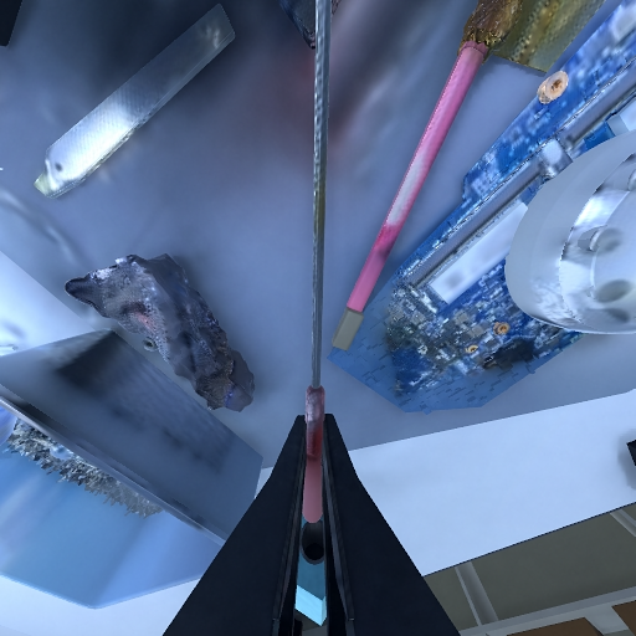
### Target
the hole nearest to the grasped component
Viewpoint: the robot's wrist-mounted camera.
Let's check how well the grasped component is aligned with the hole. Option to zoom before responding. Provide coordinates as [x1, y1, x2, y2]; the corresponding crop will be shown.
[250, 460, 380, 590]
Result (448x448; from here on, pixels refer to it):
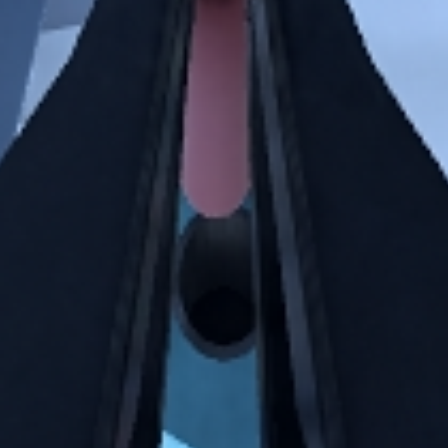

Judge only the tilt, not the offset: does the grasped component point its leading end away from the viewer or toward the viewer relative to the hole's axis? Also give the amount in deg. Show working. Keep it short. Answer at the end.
If it were straight, the grasped component would be seen about 25° from end-on
It's seen about 26° from end-on
Its tail end leans 26 - 25 = 1° away from the viewer, so its leading end points toward the viewer
Answer: toward, 1 deg

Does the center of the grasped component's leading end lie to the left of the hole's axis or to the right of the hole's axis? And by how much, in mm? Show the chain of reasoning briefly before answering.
Leading end at [215, 178], hole at [224, 275]
Gap along the axis ≈ 23.0 mm
Pushed straight in, it lands at [214, 258]
Its miss has a component of 10.1 px to the left
Scale that way ≈ 5.74 px/mm
Offset = 10.1 / 5.74 = 1.8 mm
Answer: left, 1.8 mm

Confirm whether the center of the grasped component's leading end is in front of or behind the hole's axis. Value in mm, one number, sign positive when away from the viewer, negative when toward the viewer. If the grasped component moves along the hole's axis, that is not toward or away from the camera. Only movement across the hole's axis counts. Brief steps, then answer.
Leading end at [215, 178], hole at [224, 275]
Gap along the axis ≈ 23.0 mm
Pushed straight in, it lands at [214, 258]
Its miss has a component of 16.1 px away from the viewer
Scale that way ≈ 8.2 px/mm
Offset = 16.1 / 8.2 = 2.0 mm
Answer: 2.0
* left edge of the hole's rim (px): [178, 274]
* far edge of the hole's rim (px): [225, 212]
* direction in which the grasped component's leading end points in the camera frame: [-0.02, 0.95, 0.31]
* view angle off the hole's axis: 21 deg
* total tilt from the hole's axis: 1 deg
